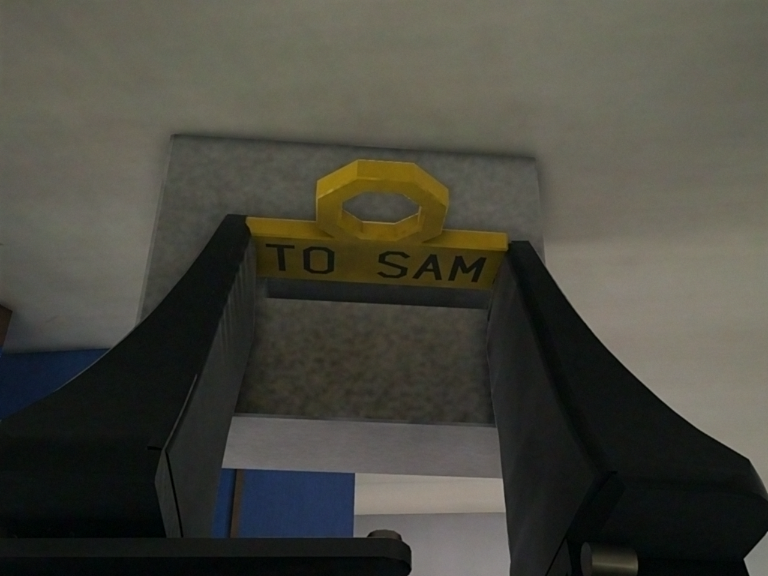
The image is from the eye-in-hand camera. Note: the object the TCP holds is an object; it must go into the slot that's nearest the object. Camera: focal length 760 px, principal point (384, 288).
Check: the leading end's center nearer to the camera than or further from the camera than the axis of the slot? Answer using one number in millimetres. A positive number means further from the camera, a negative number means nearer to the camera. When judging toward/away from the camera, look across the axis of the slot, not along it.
0.0

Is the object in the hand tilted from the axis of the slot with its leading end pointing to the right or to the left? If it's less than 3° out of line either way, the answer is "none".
none

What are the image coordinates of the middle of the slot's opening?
(381, 293)

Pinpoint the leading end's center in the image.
(372, 275)

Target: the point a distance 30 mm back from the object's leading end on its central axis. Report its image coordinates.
(382, 193)

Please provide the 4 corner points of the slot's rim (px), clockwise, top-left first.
(264, 277), (496, 289), (498, 310), (262, 297)

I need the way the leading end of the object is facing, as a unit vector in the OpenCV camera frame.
[-0.07, 0.46, 0.89]

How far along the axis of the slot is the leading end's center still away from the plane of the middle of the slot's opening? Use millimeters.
7.5 mm

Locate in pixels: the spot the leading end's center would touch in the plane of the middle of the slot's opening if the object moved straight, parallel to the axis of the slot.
(370, 291)

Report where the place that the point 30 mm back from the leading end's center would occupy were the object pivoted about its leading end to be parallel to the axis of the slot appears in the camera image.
(383, 193)

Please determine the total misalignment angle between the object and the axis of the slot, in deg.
0°
